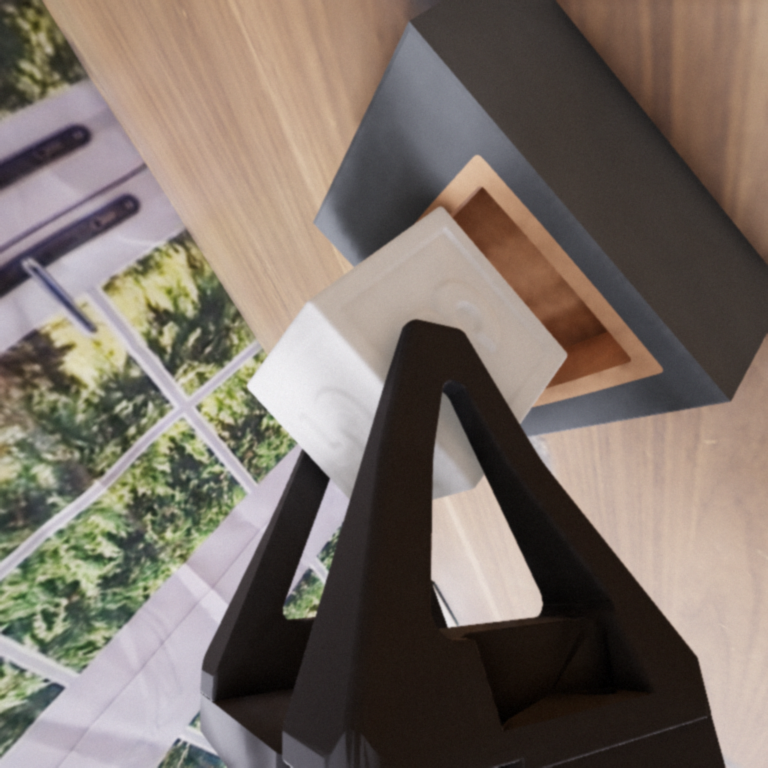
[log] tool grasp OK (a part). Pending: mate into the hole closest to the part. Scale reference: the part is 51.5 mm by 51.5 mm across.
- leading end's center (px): [451, 322]
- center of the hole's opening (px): [492, 313]
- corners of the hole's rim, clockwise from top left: [480, 182], [635, 361], [501, 402], [388, 279]
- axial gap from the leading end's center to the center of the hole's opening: 7.3 mm
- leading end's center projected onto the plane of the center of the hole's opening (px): [464, 307]
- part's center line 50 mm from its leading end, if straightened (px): [338, 441]
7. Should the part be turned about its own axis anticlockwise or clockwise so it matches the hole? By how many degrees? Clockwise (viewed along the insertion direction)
clockwise, 1°
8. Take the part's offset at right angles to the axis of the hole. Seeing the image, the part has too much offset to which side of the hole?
The left
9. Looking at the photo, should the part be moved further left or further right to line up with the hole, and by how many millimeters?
Further right, 7.3 mm
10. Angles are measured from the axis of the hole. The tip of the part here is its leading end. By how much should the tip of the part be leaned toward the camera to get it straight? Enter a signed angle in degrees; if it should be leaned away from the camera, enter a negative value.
11°
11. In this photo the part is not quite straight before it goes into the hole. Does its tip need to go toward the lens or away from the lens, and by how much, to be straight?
Toward the lens, 11°
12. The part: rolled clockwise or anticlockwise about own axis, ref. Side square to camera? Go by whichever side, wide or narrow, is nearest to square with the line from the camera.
clockwise
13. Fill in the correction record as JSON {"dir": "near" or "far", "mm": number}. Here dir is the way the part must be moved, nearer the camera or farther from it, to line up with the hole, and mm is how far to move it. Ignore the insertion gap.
{"dir": "near", "mm": 6.8}
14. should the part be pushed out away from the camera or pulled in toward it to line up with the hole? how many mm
pulled in toward the camera, 6.8 mm
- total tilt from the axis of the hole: 11°
